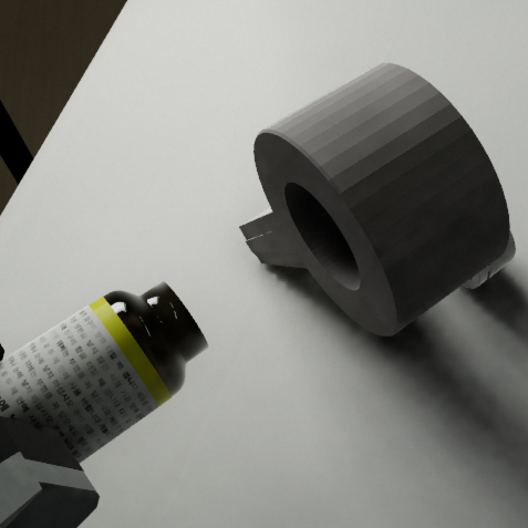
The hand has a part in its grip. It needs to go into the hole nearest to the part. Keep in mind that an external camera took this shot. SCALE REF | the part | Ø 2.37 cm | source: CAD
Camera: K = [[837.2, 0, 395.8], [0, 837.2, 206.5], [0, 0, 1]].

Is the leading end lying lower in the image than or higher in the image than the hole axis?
higher

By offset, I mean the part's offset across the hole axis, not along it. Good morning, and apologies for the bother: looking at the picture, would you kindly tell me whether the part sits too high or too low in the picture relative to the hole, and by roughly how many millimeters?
Too high, by 1.9 mm

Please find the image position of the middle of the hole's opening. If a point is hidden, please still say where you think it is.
(321, 237)

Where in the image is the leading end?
(185, 314)

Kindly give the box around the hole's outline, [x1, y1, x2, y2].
[284, 182, 360, 290]

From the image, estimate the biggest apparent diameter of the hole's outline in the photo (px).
127 px

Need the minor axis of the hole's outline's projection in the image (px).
36 px

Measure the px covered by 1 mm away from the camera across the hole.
1.3

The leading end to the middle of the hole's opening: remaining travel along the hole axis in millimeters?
32.2 mm

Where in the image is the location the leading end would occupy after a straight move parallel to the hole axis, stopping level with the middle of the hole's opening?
(317, 229)
